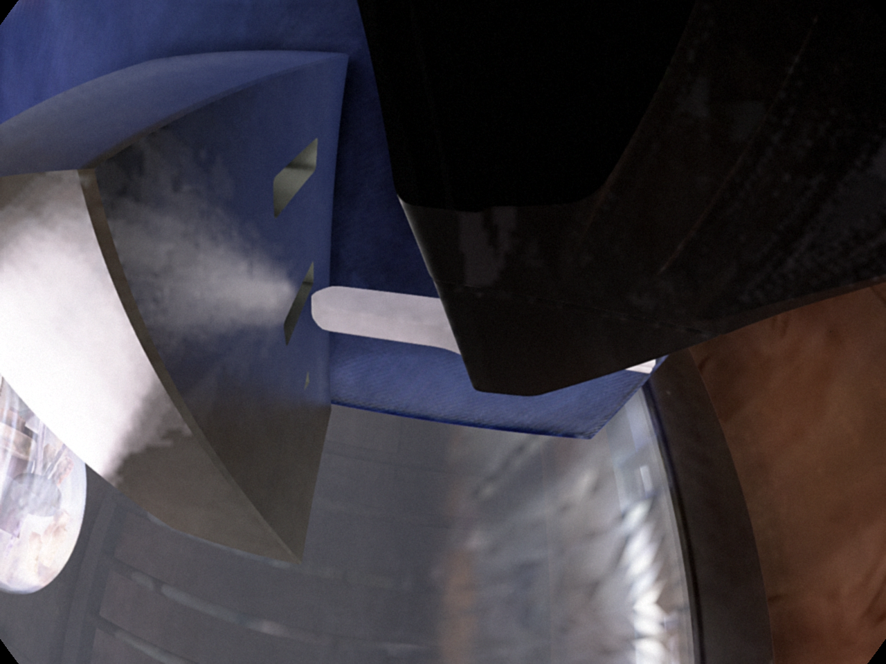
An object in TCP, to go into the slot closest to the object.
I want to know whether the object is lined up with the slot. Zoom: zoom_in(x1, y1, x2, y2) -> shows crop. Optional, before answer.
zoom_in(240, 180, 450, 390)
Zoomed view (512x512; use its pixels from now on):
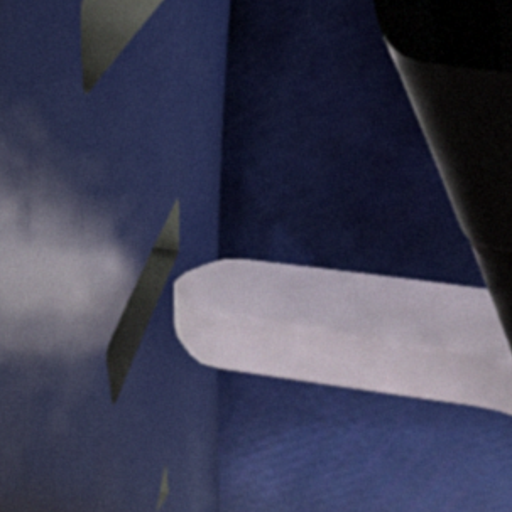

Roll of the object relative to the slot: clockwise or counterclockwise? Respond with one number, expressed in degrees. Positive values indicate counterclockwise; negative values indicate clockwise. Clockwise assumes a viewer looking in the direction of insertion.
-11

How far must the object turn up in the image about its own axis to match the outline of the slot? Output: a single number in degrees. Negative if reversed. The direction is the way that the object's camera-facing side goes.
-11

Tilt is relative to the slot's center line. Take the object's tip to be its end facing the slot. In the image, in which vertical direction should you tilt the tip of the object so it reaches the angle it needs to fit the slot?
Up

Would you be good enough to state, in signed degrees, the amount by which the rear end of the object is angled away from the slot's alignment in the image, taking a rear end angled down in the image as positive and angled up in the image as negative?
-2°

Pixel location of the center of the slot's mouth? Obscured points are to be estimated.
(146, 295)

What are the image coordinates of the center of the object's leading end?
(174, 304)

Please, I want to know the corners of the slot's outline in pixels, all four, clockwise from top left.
(178, 195), (179, 251), (113, 409), (105, 351)

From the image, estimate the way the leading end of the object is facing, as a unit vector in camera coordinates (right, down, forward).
[-0.98, -0.13, -0.13]

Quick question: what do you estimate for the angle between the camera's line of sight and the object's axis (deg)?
77°

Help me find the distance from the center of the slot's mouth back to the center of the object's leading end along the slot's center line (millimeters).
2 mm

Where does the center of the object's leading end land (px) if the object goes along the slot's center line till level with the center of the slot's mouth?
(144, 299)

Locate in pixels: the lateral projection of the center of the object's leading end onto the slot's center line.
(176, 300)

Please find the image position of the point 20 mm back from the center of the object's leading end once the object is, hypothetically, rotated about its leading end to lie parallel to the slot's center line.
(462, 353)
